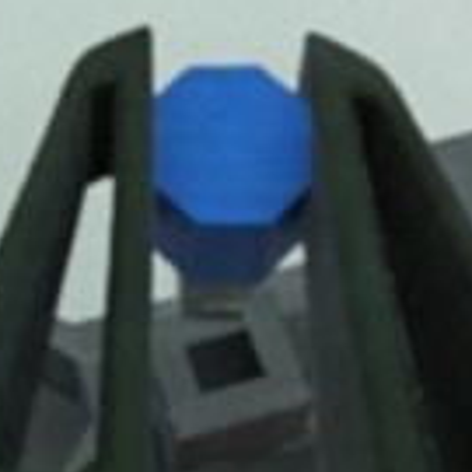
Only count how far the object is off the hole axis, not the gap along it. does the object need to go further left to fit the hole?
no

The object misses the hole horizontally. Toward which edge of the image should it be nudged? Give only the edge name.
right

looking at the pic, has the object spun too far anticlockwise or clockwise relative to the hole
clockwise

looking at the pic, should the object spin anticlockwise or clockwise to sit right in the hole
anticlockwise

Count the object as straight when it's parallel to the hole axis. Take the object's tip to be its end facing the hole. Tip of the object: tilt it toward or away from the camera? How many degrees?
Toward, 9°
